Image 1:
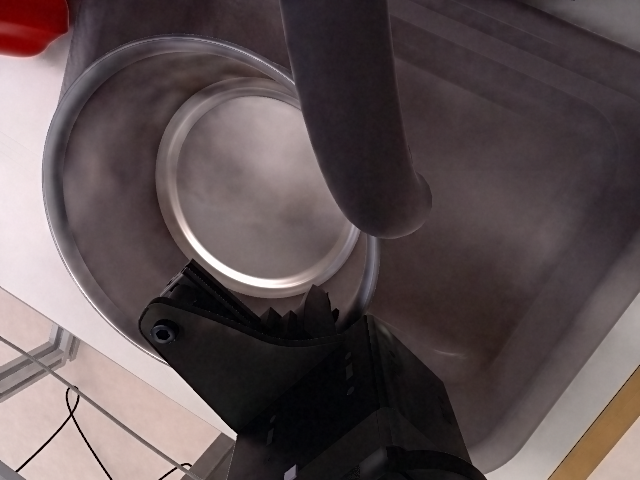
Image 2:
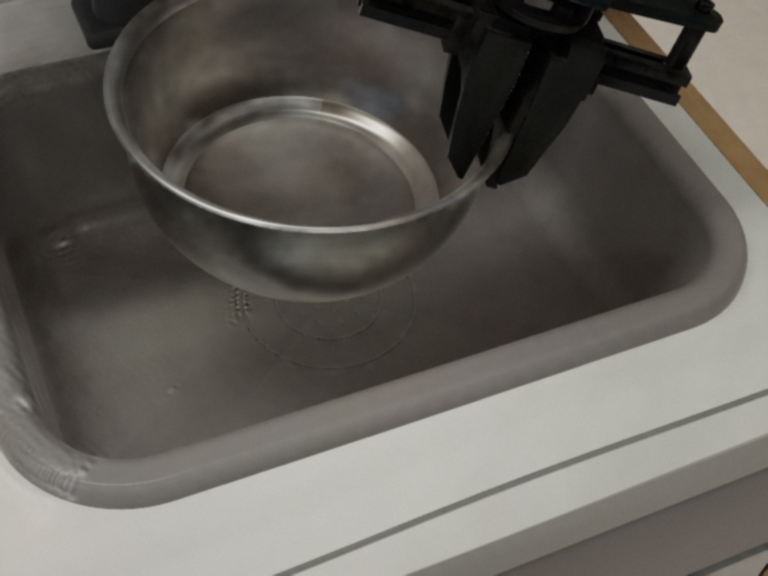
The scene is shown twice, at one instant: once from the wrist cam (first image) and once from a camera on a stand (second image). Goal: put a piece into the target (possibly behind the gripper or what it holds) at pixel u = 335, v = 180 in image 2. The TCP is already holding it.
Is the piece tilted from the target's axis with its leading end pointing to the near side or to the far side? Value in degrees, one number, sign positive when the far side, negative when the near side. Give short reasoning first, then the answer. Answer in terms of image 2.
Leading end at (301, 200)
50 mm back along its center line: (316, 82)
If it were straight, that would be at (304, 80)
The difference has a component of 1.4 px to the near side
At about 2.3 px/mm, that's 1.4 / 2.3 = 0.6 mm
Its rear end leans asin(0.6 / 50) = 1° that way, so its leading end points to the far side
Final answer: 1

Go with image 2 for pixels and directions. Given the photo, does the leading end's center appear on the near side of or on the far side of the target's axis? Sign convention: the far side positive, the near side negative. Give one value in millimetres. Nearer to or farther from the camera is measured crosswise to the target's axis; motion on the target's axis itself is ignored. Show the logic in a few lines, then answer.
Image 2: leading end at (301, 200), target at (335, 180)
Image 1: leading end at (259, 191), target at (301, 190)
Let g be the gap along the axis, d the offset away from image 2's camera, and s the offset to the right in image 2
s ≈ -10.7 mm
In image 2 it looks -7.0 mm out along the axis: 0.7 g + 0.71 d + 0.01 s = -7.0
In image 1 it looks 15.7 mm out along the axis: 0.4 g - 0.88 d - 0.27 s = 15.7
Solving: g = 3.4 mm, d = -13.0 mm
Final answer: -13.0

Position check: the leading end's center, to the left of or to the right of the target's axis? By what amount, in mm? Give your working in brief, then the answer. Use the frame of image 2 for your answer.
Leading end at (301, 200), target at (335, 180)
Gap along the axis ≈ 3.5 mm
Pushed straight in, it lands at (301, 208)
Its miss has a component of 32.8 px left
Scale that way ≈ 3.06 px/mm
Offset = 32.8 / 3.06 = 10.7 mm
Final answer: Left, 10.7 mm
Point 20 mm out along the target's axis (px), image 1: (281, 199)
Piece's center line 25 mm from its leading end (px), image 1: (231, 207)
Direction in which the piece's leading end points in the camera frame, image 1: [0.30, -0.30, 0.90]
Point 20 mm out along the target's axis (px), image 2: (337, 136)
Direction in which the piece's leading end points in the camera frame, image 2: [-0.14, 0.62, 0.77]
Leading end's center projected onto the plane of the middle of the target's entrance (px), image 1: (263, 190)
